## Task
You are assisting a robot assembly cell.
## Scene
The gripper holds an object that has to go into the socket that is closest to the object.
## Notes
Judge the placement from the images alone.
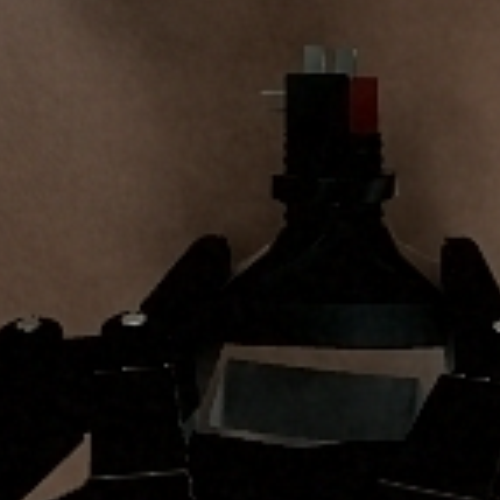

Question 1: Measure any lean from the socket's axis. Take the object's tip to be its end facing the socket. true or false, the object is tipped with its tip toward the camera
true

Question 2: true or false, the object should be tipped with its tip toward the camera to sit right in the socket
false

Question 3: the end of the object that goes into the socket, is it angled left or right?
right

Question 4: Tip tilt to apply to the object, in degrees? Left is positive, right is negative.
+8°

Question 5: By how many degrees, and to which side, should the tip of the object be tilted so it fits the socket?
8° to the left

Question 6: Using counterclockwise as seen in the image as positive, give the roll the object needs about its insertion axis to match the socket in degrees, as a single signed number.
6

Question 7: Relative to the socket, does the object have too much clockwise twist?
Yes.
